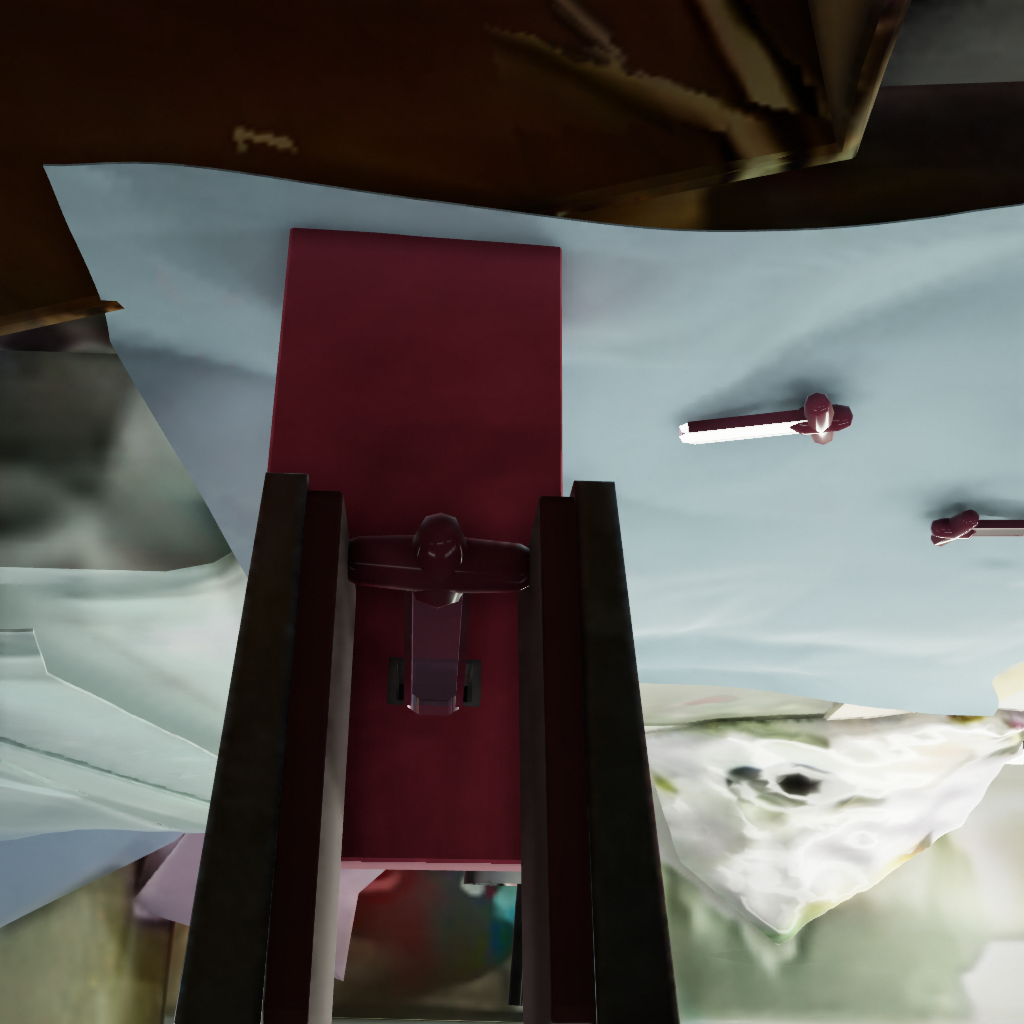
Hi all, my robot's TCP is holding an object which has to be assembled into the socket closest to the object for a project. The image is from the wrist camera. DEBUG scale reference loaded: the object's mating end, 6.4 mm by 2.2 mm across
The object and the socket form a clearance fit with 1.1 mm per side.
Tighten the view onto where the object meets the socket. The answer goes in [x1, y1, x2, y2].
[280, 520, 590, 830]
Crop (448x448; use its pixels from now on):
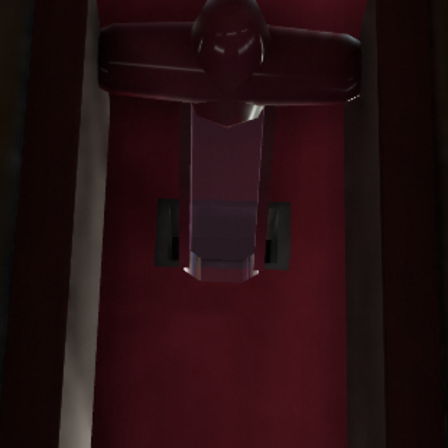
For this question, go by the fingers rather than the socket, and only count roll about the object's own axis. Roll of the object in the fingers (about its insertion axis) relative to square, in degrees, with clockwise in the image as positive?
2°
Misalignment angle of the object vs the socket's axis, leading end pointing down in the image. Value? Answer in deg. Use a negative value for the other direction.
21
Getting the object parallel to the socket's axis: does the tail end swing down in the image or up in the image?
Down
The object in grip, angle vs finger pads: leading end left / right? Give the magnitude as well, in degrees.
0°
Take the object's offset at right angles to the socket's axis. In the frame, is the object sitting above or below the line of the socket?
Below
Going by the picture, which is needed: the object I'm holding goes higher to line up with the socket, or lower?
higher
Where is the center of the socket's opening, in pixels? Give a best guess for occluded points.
[223, 233]
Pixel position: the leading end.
[221, 270]
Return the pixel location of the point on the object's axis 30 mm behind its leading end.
[231, 19]
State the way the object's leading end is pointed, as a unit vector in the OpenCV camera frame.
[-0.07, 0.66, 0.75]
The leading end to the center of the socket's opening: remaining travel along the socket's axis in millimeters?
Hard to tell when looking along the axis: about 0 to 8 mm. A look from the side would help.
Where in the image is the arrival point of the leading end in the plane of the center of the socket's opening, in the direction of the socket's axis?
[221, 274]
